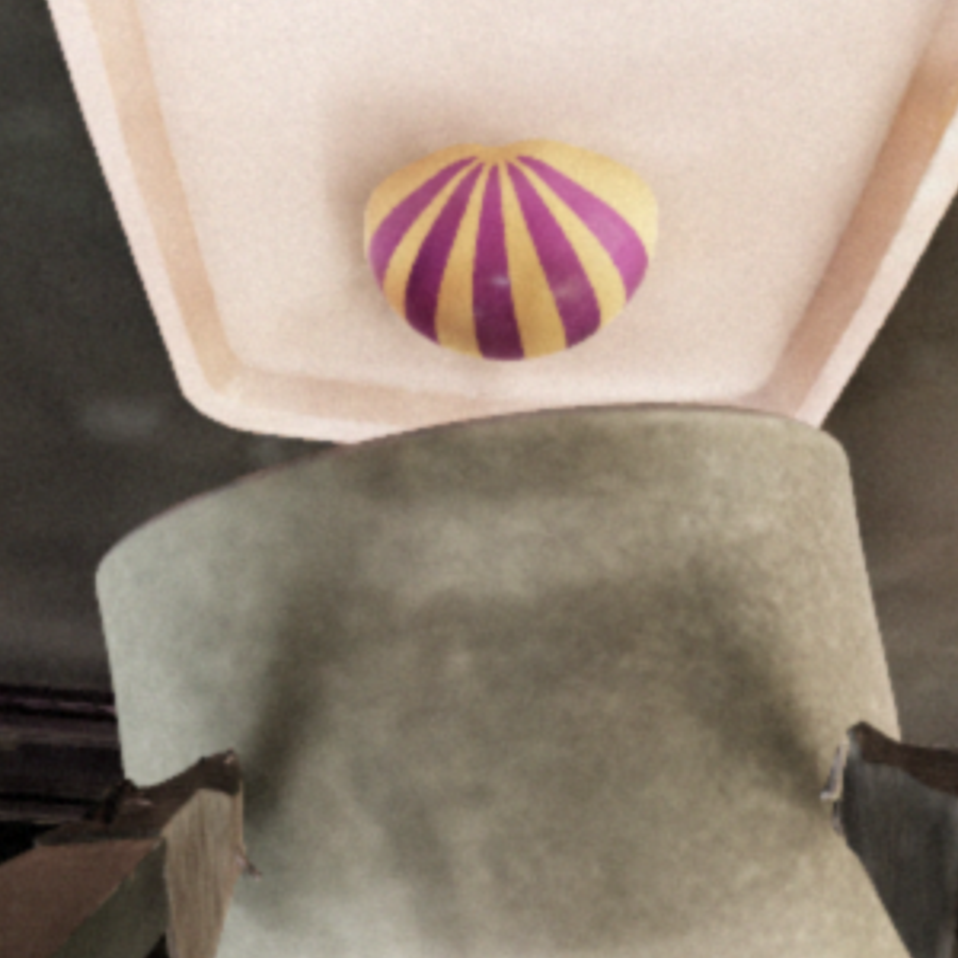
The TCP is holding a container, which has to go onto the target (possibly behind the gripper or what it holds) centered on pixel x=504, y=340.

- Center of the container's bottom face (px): (473,534)
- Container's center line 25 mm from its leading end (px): (497,680)
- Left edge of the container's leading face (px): (113,589)
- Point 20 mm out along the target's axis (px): (499,433)
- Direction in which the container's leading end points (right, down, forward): [-0.14, -0.94, 0.32]
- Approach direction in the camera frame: [0.09, -0.86, 0.50]
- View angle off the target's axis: 54.9 deg
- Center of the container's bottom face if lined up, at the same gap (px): (494,528)
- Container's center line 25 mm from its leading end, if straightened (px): (464,674)
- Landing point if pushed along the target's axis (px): (484,348)
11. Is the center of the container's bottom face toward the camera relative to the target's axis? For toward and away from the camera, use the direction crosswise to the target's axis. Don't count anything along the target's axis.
No
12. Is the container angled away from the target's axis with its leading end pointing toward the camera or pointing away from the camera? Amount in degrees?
11.6 deg toward
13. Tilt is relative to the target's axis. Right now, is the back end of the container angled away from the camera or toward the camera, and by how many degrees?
Away from the camera, 11.6 degrees
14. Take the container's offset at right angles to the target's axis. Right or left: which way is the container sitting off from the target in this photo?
left
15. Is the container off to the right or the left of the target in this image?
The left
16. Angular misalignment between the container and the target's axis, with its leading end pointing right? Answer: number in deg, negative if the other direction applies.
-12.6
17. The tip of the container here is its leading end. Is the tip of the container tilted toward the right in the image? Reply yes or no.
no
